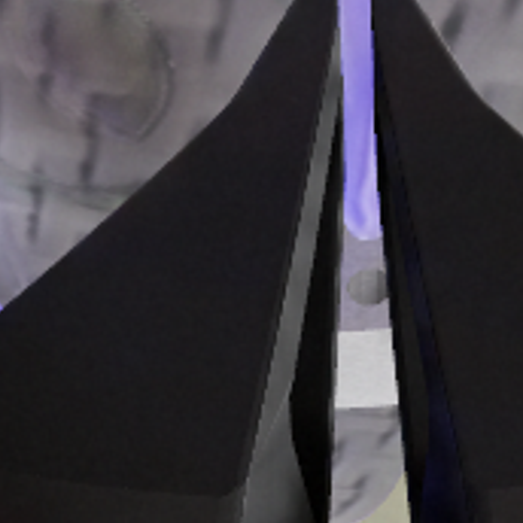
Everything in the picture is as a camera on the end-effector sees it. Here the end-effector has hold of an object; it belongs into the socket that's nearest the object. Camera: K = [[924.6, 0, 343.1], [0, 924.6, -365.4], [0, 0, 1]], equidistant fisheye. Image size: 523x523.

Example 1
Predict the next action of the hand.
Tilt the object's tail end 4.3° towards the camera, pivoting on its leading end. Move the object 6 mm away from the camera. Then push it straight in.
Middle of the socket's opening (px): (370, 286)
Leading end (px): (368, 227)
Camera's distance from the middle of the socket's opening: 17.1 cm
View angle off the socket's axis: 29.2°
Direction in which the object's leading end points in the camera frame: [0.04, 0.96, 0.28]
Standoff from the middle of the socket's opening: 30 mm
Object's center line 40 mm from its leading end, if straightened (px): (364, 44)
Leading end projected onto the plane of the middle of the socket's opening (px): (369, 318)
